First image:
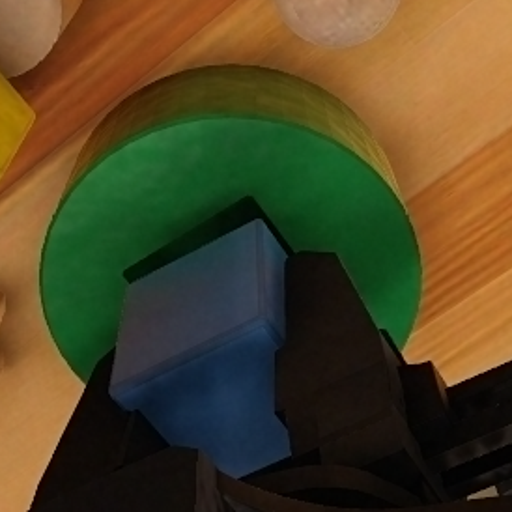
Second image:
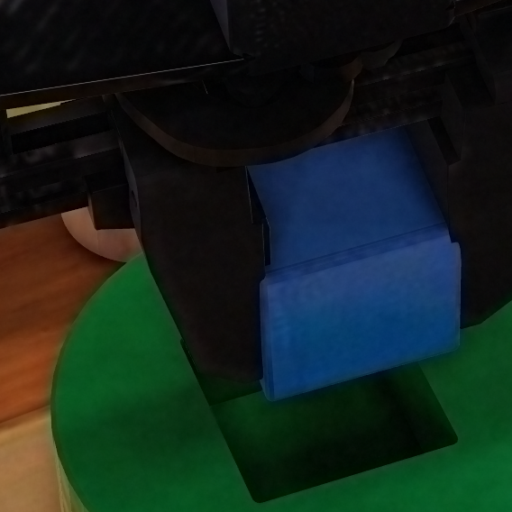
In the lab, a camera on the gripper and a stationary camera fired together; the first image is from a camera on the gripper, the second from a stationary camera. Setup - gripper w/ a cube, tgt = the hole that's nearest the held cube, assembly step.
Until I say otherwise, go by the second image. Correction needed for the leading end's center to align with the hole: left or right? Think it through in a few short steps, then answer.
Leading end at (331,296), hole at (316,389)
Gap along the axis ≈ 14.2 mm
Pushed straight in, it lands at (331,360)
Its miss has a component of 15.2 px right
Scale that way ≈ 6.83 px/mm
Offset = 15.2 / 6.83 = 2.2 mm
So: left
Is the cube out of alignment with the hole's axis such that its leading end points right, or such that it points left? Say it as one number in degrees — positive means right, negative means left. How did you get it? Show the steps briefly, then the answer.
Leading end at (331,296)
20 mm back along its center line: (327,209)
If it were straight, that would be at (330,199)
The difference has a component of 2.5 px left
At about 7.22 px/mm, that's 2.5 / 7.22 = 0.3 mm
Its rear end leans asin(0.3 / 20) = 1° that way, so its leading end points right
So: 1
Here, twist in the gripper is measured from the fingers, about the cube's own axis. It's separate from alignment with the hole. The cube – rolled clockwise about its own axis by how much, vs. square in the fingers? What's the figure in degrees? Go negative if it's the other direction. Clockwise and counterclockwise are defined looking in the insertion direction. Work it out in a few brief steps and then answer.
Across its leading end, its midline runs from (235,322) to (425,270)
Square in the fingers, that would run from (235,321) to (425,270)
So it's rolled about 1° counterclockwise
So: -1
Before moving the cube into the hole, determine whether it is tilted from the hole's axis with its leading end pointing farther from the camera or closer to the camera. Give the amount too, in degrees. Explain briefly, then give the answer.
Leading end at (331,296)
20 mm back along its center line: (327,209)
If it were straight, that would be at (330,199)
The difference has a component of 9.6 px closer to the camera
At about 5.21 px/mm, that's 9.6 / 5.21 = 1.8 mm
Its rear end leans asin(1.8 / 20) = 5° that way, so its leading end points farther from the camera
So: farther, 5 degrees
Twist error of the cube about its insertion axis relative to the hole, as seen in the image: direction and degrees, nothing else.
clockwise 3°
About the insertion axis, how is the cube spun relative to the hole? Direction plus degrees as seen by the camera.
CW 3°
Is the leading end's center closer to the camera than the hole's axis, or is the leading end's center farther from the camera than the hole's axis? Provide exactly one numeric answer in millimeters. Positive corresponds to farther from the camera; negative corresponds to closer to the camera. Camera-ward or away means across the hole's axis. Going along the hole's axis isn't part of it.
5.5
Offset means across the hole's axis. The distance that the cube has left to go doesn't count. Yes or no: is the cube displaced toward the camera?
No
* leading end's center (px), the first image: (235,307)
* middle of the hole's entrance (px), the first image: (232,293)
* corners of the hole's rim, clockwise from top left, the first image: (120,272), (250,193), (340,314), (215,384)
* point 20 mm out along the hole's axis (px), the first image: (231,352)
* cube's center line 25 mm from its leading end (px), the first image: (235,403)
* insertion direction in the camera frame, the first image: [-0.03, -0.41, 0.91]
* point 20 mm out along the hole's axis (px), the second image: (315,297)
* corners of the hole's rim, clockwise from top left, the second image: (177,338), (374,281), (460,442), (255,504)
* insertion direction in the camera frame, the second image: [0.01, 0.69, 0.72]
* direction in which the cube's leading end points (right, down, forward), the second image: [0.03, 0.62, 0.78]
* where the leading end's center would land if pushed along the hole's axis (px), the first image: (236,268)
